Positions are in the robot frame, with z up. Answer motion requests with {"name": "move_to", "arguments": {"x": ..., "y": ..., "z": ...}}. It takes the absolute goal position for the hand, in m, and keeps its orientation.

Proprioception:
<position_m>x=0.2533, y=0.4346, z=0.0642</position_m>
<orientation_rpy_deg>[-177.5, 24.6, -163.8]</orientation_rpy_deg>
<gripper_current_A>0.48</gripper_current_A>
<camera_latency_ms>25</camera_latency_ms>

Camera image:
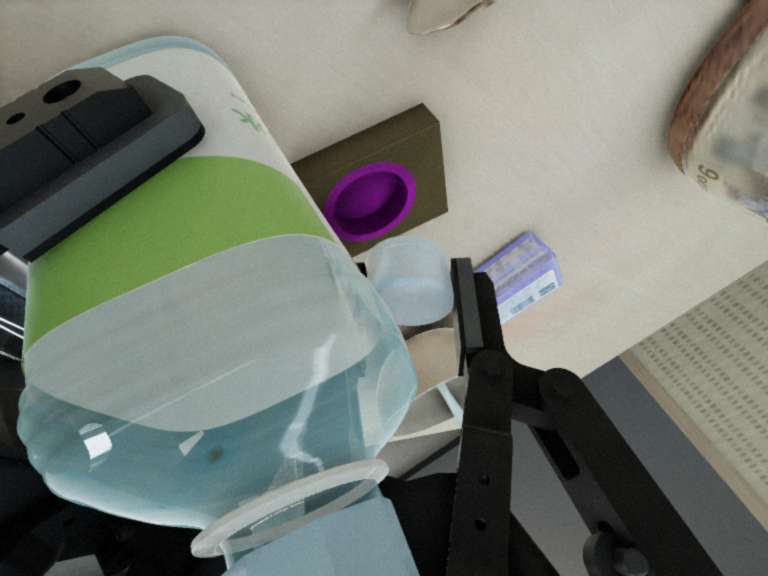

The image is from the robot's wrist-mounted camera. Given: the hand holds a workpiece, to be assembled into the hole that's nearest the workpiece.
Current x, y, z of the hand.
x=0.2533, y=0.4346, z=0.0642
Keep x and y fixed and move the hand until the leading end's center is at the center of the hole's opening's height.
{"name": "move_to", "arguments": {"x": 0.2533, "y": 0.4346, "z": 0.0272}}
